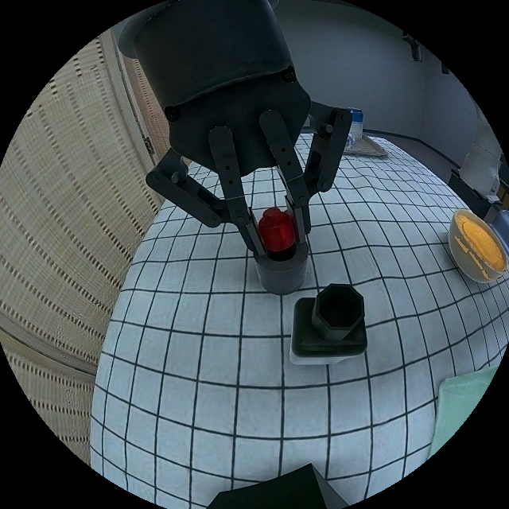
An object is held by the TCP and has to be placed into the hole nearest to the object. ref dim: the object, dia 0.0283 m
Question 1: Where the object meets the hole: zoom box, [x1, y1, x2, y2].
[230, 180, 330, 280]
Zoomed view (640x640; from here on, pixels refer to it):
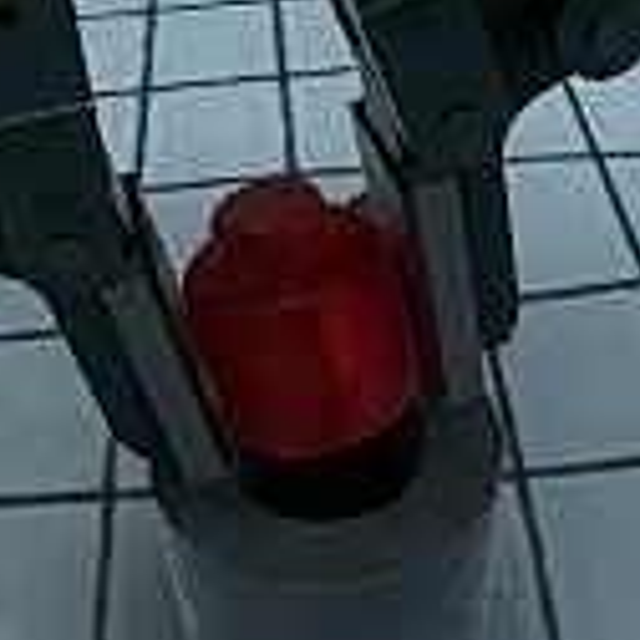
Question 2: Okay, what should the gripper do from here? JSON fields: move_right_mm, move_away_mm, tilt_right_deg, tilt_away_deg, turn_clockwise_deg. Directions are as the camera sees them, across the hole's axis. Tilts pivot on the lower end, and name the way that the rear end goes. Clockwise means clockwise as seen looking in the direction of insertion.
{"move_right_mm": 0.2, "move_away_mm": -2.7, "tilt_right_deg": 10, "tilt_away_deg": -8, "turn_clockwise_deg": 0}
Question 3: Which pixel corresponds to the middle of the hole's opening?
[325, 439]
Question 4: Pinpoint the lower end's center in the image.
[320, 388]
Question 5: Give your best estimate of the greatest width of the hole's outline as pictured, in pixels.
206 px
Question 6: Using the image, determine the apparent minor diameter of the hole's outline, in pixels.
154 px
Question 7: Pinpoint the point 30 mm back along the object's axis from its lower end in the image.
[263, 204]
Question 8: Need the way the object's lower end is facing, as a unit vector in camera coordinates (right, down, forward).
[0.31, 0.72, 0.62]
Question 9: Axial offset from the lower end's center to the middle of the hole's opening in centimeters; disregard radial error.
0.76 cm
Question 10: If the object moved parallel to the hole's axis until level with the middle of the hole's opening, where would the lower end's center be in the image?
[323, 425]
